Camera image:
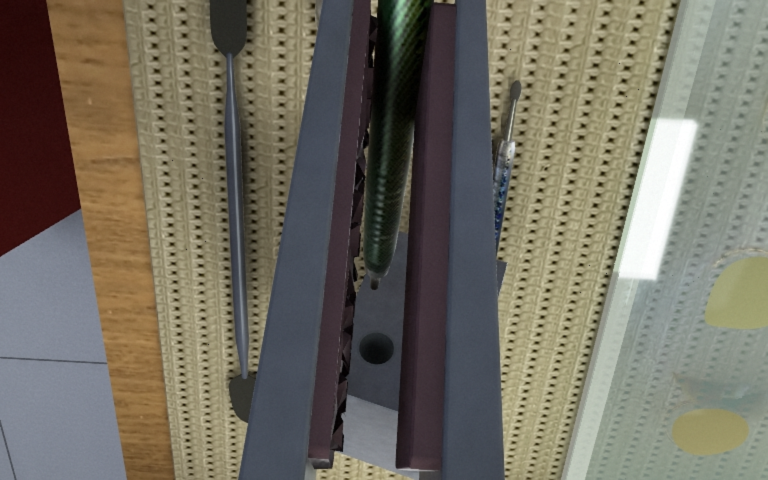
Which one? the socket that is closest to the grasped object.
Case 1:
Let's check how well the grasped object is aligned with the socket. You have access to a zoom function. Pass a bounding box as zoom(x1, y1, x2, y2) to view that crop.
zoom(280, 200, 490, 410)
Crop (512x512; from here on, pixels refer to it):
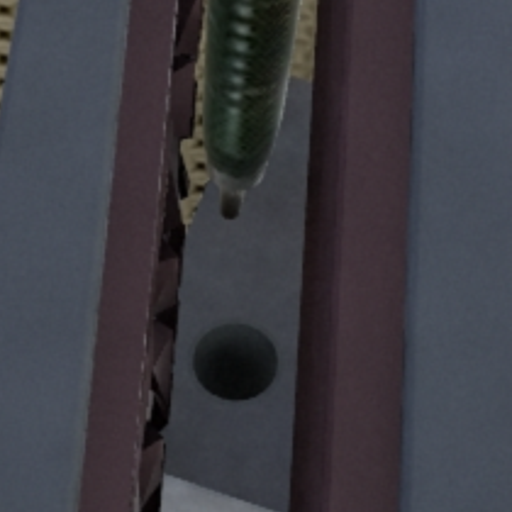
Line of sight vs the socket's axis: 26°
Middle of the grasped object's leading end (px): (229, 213)
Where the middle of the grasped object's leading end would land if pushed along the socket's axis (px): (222, 341)
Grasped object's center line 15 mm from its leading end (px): (239, 120)
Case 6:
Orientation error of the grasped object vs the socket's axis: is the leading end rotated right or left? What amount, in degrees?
1° left
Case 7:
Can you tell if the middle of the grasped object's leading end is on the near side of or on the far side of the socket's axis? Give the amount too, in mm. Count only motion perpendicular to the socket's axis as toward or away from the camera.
2.1 mm to the far side
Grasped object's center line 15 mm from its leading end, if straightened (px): (235, 118)
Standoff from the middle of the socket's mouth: 25.4 mm
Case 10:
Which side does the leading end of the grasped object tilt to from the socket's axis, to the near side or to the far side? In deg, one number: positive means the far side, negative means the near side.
1
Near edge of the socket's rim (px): (232, 401)
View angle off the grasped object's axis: 30°
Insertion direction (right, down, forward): [-0.04, 0.58, 0.82]
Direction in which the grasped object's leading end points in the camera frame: [-0.06, 0.57, 0.82]
